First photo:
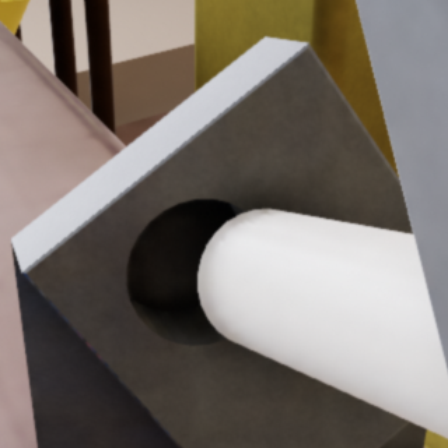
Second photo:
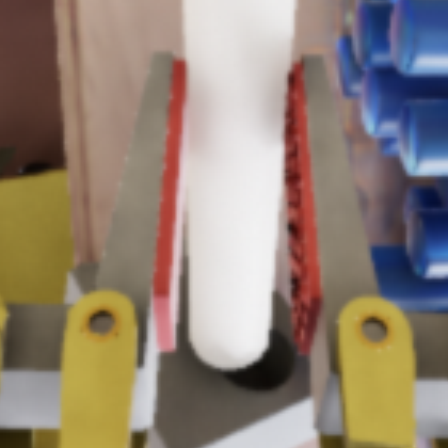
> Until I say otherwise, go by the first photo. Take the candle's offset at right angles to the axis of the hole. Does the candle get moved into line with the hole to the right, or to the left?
left
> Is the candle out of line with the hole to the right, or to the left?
right
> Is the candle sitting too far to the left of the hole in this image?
No
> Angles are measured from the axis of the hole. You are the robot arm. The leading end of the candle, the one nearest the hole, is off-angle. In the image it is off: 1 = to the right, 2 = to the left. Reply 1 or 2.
2
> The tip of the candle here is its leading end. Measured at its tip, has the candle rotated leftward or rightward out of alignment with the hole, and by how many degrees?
Leftward, 9.9°
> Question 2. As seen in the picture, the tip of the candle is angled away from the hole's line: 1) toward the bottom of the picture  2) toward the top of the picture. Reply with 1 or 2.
1
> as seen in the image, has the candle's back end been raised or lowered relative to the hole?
it's been raised.
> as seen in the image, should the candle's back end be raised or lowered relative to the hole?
it should be lowered.
